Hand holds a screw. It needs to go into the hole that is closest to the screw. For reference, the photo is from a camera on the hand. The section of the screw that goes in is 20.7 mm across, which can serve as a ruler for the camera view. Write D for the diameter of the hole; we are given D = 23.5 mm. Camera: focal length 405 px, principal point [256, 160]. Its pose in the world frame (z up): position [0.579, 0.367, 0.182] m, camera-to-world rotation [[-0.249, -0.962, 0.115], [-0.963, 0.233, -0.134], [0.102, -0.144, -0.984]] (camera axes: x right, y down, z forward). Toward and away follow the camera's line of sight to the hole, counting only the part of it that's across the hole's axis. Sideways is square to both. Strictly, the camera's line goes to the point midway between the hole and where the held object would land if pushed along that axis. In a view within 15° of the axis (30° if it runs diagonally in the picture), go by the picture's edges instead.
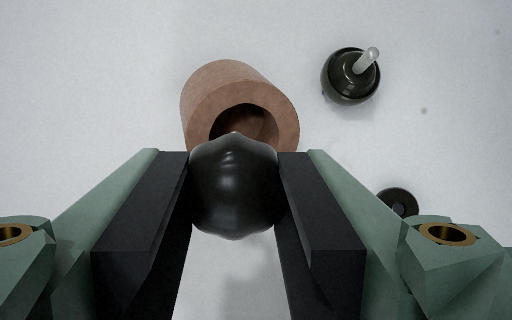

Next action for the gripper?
Swing the screw's tail end 12 deg to the right, pivoting on its leading end. Move the screw 3.0 mm to the right and 3.9 mm away from the viewer. Then push it straight in.
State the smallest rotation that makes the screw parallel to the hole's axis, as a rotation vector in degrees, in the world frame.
[9, 4, 6]
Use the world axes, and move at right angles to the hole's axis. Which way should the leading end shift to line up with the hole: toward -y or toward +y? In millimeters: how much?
-y, 4.0 mm
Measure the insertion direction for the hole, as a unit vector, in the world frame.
[0.53, 0.00, -0.85]
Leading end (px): [234, 139]
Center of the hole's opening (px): [244, 138]
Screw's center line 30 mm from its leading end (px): [233, 192]
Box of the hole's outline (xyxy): [208, 102, 279, 171]
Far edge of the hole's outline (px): [259, 166]
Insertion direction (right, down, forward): [-0.22, -0.38, 0.90]
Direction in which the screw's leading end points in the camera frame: [-0.04, -0.48, 0.88]
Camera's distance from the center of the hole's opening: 13.3 cm
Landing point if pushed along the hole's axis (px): [231, 132]
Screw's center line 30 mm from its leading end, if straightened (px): [255, 181]
